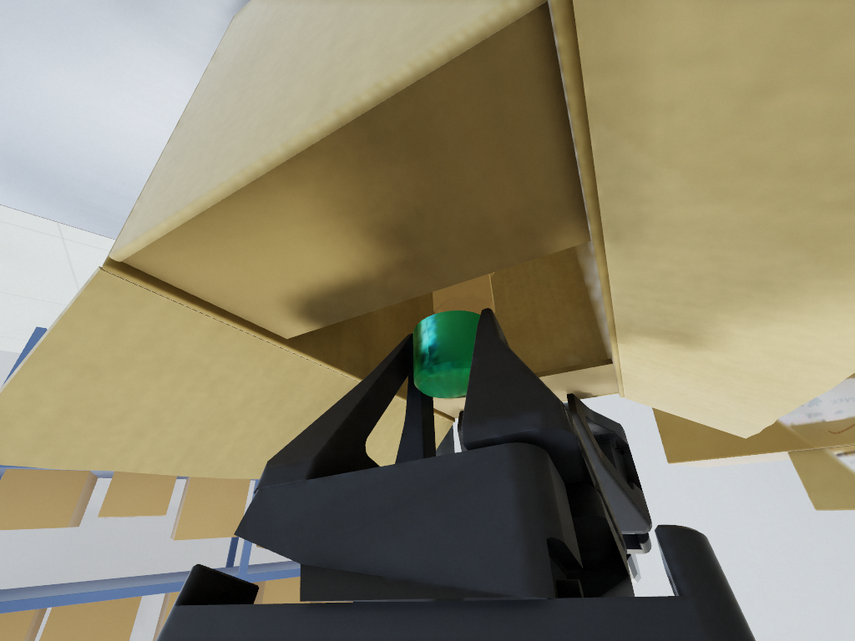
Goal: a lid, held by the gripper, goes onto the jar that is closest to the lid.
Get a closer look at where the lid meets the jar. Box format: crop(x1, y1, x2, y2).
crop(350, 270, 530, 450)
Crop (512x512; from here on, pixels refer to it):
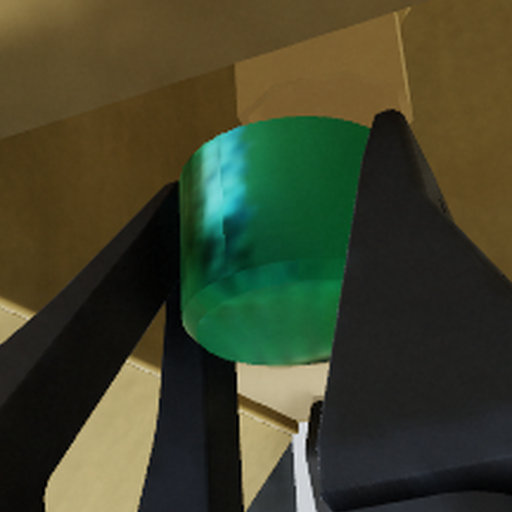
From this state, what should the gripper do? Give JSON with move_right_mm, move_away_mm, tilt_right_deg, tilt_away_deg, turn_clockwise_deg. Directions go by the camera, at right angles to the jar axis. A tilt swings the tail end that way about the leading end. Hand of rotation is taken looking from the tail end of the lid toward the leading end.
{"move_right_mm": 6.1, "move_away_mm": 1.8, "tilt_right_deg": -2, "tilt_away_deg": 5, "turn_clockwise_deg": 0}
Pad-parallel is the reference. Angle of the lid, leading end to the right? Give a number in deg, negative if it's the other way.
0
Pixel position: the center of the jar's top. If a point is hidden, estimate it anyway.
(326, 119)
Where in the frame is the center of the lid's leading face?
(289, 179)
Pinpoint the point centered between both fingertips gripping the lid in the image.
(295, 178)
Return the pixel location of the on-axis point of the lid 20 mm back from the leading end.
(304, 306)
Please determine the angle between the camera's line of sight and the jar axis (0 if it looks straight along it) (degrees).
60 degrees
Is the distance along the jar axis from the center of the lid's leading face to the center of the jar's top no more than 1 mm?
No
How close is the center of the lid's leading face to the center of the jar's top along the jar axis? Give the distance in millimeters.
10 mm
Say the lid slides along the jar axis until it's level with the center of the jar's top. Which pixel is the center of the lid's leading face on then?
(285, 117)
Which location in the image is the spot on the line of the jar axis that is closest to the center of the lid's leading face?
(332, 181)
